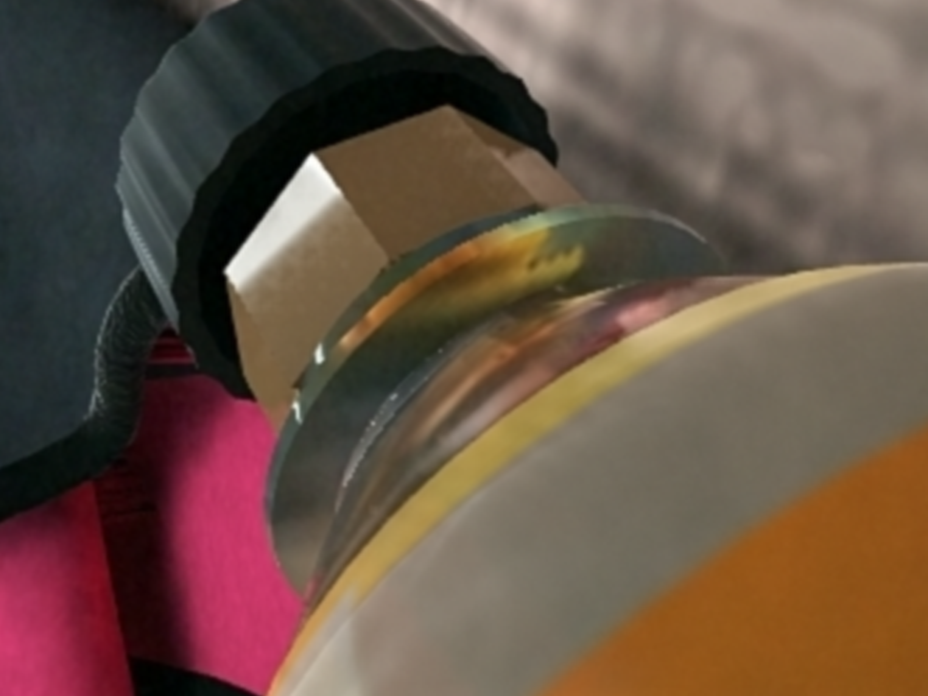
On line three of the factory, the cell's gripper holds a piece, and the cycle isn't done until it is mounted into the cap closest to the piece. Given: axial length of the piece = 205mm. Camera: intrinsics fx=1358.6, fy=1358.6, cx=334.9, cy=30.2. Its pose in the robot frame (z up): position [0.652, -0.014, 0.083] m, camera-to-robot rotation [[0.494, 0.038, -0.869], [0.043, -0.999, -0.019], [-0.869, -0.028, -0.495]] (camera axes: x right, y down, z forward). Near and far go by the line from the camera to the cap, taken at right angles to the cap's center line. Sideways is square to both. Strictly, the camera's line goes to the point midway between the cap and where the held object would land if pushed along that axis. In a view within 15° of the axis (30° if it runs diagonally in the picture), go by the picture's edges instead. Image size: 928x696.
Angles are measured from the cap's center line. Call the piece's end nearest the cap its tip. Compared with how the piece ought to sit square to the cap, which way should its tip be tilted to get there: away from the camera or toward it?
Away from the camera

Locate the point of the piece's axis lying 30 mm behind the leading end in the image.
(637,598)

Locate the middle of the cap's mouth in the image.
(376,238)

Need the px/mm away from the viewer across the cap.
9.8

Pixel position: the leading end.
(392,262)

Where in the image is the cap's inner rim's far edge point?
(456,336)

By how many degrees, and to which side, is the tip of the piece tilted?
2° to the right

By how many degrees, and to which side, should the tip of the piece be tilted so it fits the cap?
2° to the left

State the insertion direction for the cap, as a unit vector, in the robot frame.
[-0.92, 0.39, -0.02]

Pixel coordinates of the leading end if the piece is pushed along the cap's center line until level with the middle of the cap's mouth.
(376,241)

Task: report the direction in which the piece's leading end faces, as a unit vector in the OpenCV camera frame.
[-0.41, -0.48, 0.78]

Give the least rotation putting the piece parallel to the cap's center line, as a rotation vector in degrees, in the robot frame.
[0, 0, 3]

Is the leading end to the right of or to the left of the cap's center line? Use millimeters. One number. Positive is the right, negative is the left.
-0.2

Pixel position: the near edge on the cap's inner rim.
(283,123)

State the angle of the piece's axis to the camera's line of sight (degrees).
48°

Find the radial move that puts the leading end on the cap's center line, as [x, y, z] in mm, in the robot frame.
[0.1, 0.2, 0.0]
